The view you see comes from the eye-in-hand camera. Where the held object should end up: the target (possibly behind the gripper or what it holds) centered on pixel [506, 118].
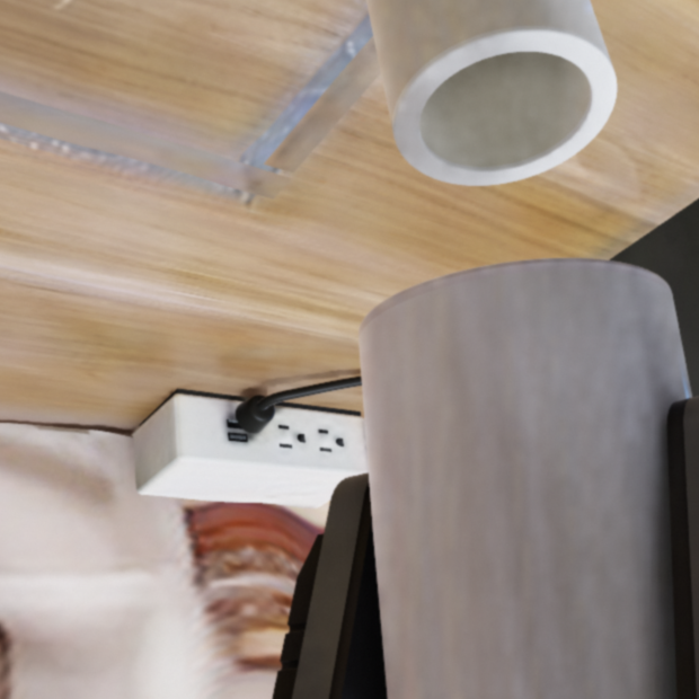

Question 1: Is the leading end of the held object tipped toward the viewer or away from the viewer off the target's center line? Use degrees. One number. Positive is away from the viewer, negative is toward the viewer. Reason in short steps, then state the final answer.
If it were straight, the held object would be seen about 63° from end-on
It's seen about 72° from end-on
Its back end leans 72 - 63 = 9° away from the viewer, so its leading end points toward the viewer
Final answer: -9

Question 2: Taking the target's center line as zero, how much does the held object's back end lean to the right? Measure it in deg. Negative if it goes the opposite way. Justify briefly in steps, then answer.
Leading end at x=514, y=317
30 mm back along its center line: x=552, y=602
If it were straight, that would be at x=582, y=592
The difference has a component of 33.4 px to the left
At about 10.32 px/mm, that's 33.4 / 10.32 = 3.2 mm
Its back end leans asin(3.2 / 30) = 6° that way, so its leading end points to the right
Final answer: -6

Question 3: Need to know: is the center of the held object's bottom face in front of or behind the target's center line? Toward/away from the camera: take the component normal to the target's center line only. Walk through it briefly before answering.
Leading end at x=514, y=317, target at x=506, y=118
Gap along the axis ≈ 24.7 mm
Pushed straight on, it lands at x=469, y=138
Its miss has a component of 9.8 px away from the viewer
Scale that way ≈ 5.26 px/mm
Offset = 9.8 / 5.26 = 1.9 mm
Final answer: Behind
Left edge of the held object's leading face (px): x=362, y=340
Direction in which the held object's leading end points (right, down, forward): [-0.11, -0.95, 0.30]
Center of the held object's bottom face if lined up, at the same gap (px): x=555, y=298
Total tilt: 10 deg
